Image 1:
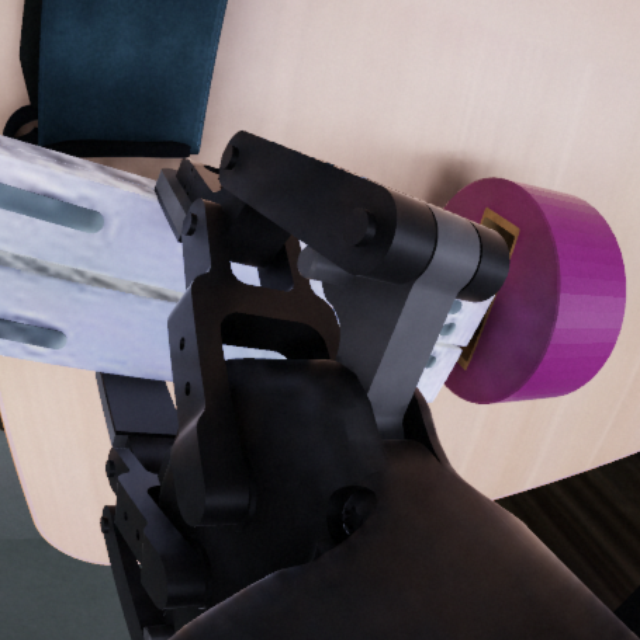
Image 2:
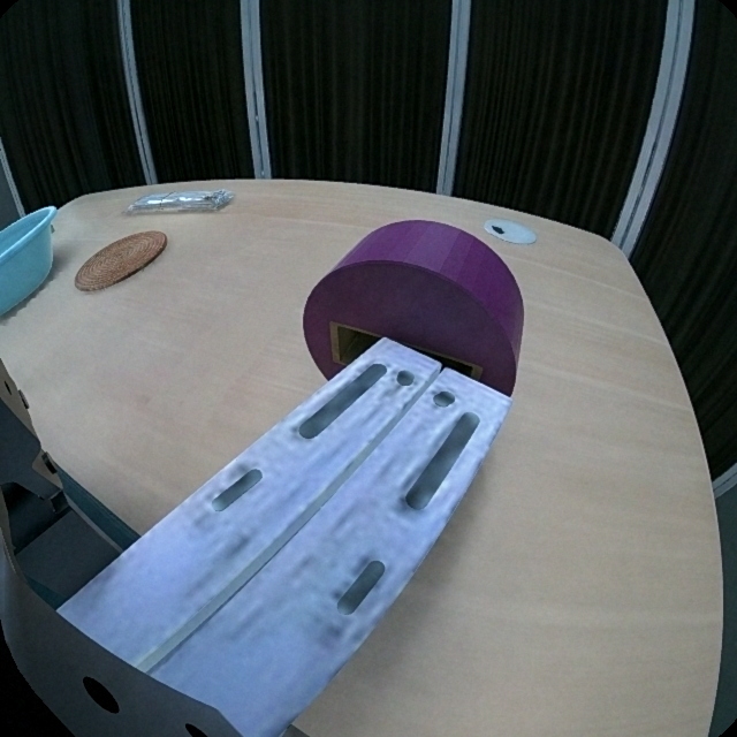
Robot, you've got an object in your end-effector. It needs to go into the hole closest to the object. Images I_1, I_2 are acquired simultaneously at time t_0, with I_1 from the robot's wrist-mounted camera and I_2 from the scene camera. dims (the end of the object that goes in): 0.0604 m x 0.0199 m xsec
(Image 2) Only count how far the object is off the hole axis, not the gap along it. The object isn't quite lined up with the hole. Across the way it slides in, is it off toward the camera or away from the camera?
toward
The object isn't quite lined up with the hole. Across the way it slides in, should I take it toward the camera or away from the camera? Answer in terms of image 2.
away
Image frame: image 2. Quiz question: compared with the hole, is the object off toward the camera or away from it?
Toward it
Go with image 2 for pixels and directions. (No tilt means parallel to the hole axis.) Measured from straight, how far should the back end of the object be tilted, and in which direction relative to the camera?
6°, away from the camera
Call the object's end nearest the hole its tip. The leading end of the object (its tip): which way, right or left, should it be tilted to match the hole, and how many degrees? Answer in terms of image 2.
Left, 13°
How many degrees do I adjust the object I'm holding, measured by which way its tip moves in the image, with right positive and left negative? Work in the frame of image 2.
-13°
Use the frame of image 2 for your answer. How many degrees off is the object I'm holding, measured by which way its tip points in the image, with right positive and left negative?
13°
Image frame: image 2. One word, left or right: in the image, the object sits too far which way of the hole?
right
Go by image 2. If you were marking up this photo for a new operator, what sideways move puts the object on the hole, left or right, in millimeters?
Left, 20 mm
